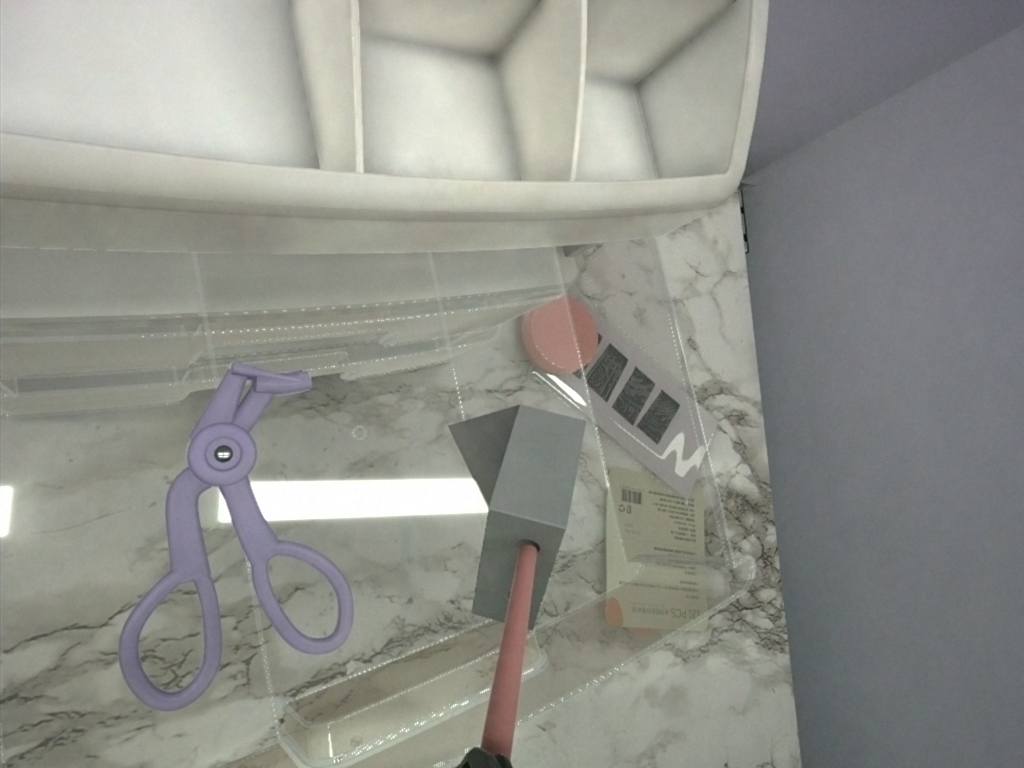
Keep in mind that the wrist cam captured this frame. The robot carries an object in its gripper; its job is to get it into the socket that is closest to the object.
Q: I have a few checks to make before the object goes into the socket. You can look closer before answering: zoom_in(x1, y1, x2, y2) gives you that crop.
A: zoom_in(450, 520, 590, 660)
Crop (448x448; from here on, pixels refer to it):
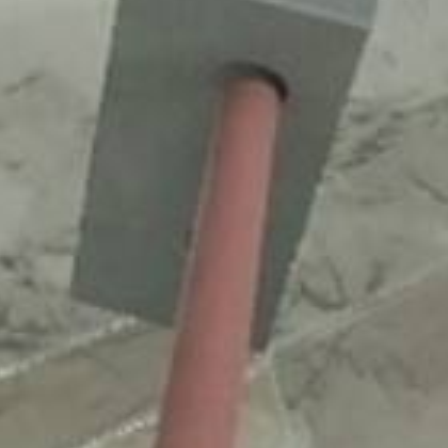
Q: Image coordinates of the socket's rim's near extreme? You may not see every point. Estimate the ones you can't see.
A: (255, 63)
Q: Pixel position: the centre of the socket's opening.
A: (249, 84)
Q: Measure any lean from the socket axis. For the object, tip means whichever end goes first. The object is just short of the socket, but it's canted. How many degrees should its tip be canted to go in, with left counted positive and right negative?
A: -3.3°
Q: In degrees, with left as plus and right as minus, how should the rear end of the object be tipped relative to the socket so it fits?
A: +3.3°
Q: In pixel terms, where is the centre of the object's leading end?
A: (251, 88)
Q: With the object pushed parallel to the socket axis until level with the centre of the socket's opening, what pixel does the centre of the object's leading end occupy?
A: (254, 75)
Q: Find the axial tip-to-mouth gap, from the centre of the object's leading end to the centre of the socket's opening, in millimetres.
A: 1 mm
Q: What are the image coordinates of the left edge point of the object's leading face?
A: (224, 83)
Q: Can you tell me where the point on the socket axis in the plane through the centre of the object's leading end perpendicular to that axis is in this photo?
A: (246, 97)
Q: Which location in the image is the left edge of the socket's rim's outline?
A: (211, 74)
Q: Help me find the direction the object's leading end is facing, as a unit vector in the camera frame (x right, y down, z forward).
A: [0.16, -0.66, 0.73]
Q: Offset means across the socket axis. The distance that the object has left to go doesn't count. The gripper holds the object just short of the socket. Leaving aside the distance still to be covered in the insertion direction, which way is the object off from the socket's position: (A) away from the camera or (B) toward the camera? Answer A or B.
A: B
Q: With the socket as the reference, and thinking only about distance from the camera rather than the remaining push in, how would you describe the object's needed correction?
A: Further from the camera
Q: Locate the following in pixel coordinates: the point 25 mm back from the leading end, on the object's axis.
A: (205, 374)
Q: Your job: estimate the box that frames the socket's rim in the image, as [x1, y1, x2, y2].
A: [211, 61, 288, 107]
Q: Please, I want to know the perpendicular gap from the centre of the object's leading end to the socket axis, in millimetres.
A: 2 mm
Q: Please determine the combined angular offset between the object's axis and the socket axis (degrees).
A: 3.4 deg
